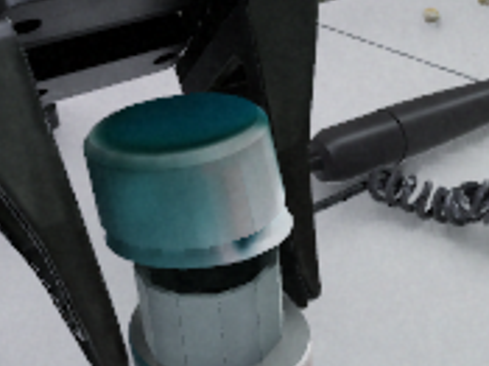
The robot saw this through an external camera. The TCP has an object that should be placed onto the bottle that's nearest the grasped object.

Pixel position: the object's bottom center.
(197, 224)
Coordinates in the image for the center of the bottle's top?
(206, 252)
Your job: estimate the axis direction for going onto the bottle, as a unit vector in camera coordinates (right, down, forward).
[0.07, 0.89, 0.44]
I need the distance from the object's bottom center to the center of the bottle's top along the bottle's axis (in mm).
4 mm
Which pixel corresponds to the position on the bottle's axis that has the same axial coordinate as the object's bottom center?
(204, 235)
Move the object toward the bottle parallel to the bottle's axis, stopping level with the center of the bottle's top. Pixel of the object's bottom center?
(198, 241)
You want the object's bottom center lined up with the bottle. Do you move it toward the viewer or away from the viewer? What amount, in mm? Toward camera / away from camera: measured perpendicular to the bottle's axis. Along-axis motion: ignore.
Toward, 4 mm
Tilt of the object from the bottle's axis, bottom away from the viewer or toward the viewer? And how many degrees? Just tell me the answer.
Toward, 9.2°
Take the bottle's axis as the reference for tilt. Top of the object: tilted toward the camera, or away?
Away
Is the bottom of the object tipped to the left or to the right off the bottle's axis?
Right
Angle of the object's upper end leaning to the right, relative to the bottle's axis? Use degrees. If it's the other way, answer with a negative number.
-2.5
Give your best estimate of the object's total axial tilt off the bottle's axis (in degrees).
9.6°
